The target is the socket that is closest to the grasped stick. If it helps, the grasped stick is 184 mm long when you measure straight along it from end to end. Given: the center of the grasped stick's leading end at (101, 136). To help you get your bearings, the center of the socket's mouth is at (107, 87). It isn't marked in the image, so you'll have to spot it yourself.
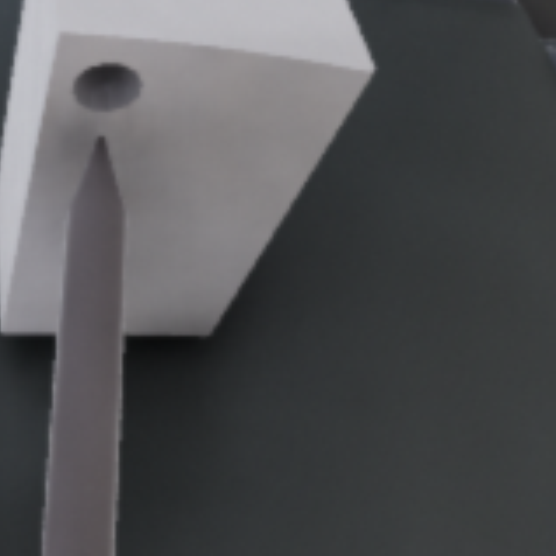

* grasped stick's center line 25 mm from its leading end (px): (93, 275)
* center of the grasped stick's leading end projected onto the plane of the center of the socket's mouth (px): (99, 128)
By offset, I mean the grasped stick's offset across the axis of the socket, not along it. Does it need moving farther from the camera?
No.
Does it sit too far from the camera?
Yes.
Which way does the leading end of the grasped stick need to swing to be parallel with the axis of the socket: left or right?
left
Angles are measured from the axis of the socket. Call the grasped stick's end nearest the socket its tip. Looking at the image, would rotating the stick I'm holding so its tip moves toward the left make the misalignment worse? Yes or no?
No
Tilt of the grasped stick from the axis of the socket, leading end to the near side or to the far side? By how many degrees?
1 deg to the far side
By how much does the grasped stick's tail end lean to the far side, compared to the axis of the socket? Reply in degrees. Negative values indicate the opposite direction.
-1
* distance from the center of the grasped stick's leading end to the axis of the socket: 8.7 mm
